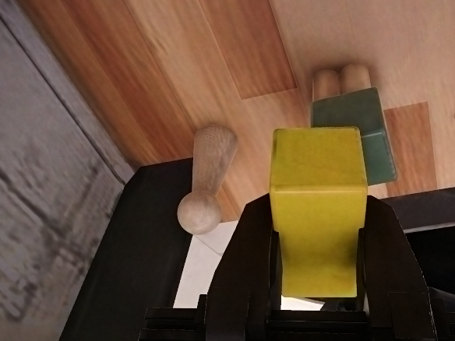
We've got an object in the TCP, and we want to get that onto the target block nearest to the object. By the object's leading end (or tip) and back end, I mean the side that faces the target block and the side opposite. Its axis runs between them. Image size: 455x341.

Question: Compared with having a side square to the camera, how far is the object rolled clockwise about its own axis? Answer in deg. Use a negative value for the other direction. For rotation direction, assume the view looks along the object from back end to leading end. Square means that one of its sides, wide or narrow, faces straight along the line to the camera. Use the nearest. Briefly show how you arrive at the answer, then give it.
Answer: Across its leading end, its midline runs from (278, 187) to (355, 186)
Square to the camera, that would run from (278, 187) to (355, 185)
So it's rolled about 1° clockwise
Answer: 1
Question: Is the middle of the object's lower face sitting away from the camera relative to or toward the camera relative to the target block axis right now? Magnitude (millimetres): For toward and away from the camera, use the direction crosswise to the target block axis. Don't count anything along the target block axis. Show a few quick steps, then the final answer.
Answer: Leading end at (316, 186), target block at (355, 164)
Gap along the axis ≈ 10.7 mm
Pushed straight on, it lands at (316, 167)
Its miss has a component of 0.2 px away from the camera
Scale that way ≈ 1.84 px/mm
Offset = 0.2 / 1.84 = 0.1 mm
Answer: away, 0.1 mm
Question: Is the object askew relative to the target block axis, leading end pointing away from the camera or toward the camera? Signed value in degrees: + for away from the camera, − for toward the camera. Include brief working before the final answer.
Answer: Leading end at (316, 186)
20 mm back along its center line: (318, 230)
If it were straight, that would be at (317, 229)
The difference has a component of 0.5 px away from the camera
At about 1.85 px/mm, that's 0.5 / 1.85 = 0.3 mm
Its back end leans asin(0.3 / 20) = 1° that way, so its leading end points toward the camera
Answer: -1
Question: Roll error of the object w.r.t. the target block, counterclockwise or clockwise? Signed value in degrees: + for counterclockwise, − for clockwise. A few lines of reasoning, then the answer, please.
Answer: Across its leading end, its midline runs from (278, 187) to (355, 186)
Matched to the target block, that would run from (280, 194) to (354, 179)
So it's rolled about 15° clockwise
Answer: -15
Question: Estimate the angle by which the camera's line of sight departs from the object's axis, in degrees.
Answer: 47°
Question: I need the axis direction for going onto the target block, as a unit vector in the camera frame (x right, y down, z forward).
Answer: [0.05, -0.65, 0.76]
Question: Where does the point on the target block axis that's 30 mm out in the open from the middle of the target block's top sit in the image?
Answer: (362, 226)
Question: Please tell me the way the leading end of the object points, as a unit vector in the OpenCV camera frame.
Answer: [0.03, -0.66, 0.75]
